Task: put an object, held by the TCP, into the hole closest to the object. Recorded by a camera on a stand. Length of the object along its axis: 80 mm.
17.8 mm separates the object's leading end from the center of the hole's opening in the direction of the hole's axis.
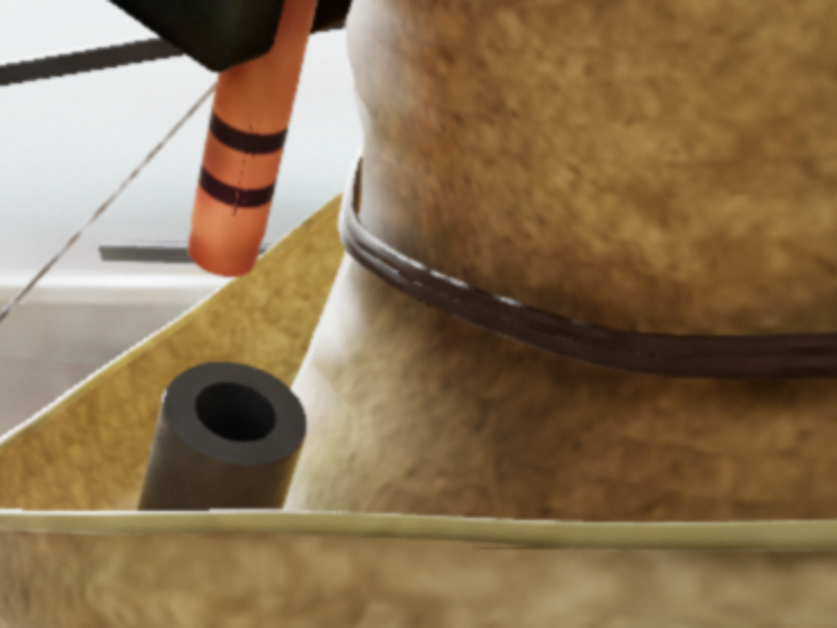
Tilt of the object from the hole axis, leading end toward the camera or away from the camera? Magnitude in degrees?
1.3° toward
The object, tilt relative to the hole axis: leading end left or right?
Right
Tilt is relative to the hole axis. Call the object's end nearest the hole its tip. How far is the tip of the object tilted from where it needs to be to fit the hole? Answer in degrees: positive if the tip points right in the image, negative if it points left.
+1.6°
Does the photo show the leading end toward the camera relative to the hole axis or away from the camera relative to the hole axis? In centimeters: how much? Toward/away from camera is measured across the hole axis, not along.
0.34 cm away
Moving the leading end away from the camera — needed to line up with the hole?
No
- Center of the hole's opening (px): x=235, y=411
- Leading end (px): x=221, y=257
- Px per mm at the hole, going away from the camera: 6.2
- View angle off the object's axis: 53.1°
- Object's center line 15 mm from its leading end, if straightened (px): x=249, y=141
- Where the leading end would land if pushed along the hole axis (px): x=192, y=378
